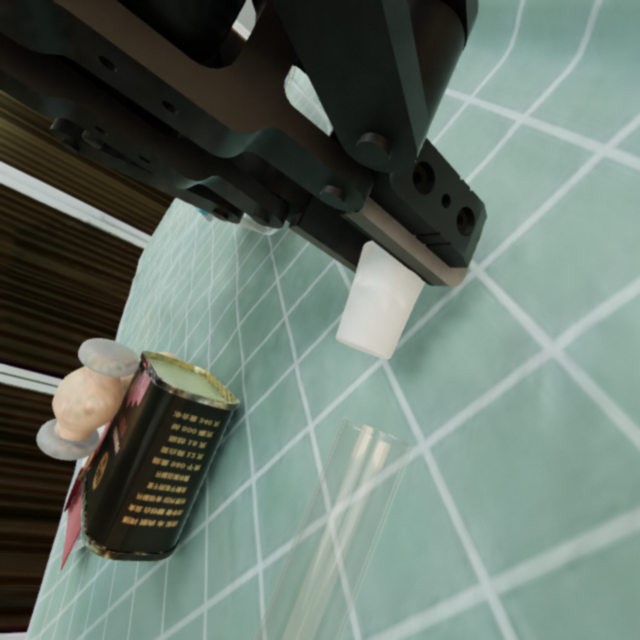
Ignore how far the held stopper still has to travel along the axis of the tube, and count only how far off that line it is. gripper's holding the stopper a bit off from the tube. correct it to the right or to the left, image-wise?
to the right
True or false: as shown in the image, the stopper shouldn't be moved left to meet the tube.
True
